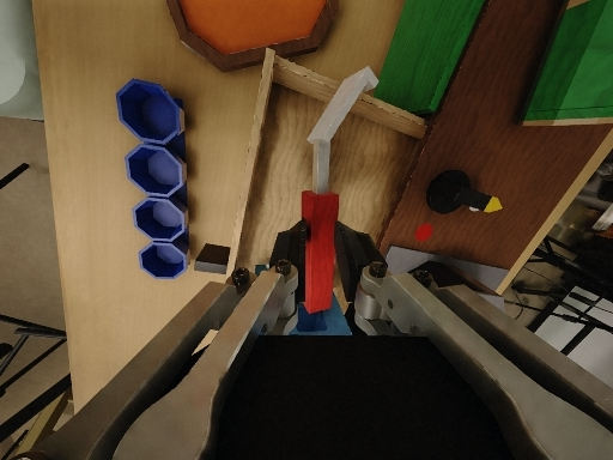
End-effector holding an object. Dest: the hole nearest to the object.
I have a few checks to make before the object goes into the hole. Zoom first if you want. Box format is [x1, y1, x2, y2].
[250, 210, 390, 350]
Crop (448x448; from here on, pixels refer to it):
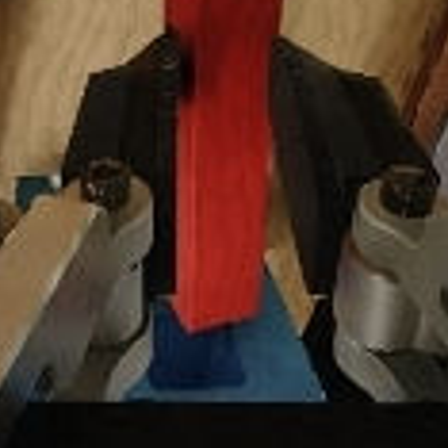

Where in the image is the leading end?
[209, 300]

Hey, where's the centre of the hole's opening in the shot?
[190, 349]

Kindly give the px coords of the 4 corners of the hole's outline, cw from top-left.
[138, 315], [226, 313], [249, 386], [149, 391]

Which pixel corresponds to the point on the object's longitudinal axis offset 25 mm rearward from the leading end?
[212, 208]

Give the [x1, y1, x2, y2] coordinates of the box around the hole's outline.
[138, 313, 249, 391]

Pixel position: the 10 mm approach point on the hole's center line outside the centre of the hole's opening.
[196, 313]

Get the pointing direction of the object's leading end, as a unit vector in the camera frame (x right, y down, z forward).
[-0.01, 0.93, 0.37]

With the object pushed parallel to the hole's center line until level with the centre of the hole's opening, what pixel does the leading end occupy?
[205, 322]

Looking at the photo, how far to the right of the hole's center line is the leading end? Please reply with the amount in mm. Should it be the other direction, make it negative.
2

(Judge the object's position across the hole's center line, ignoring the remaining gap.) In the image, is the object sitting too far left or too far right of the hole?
Right

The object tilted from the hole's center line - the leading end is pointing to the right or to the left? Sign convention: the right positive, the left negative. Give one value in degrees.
6.1

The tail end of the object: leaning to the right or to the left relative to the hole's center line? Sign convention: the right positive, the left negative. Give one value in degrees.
-6.1

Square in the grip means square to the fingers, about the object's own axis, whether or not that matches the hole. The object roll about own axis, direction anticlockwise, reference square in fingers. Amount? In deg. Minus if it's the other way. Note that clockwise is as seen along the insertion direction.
20.6

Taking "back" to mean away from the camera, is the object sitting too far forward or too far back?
too far back

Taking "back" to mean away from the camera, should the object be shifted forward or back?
forward

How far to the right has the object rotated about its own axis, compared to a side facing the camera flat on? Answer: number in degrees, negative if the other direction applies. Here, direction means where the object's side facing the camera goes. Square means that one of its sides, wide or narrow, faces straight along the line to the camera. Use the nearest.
24.4
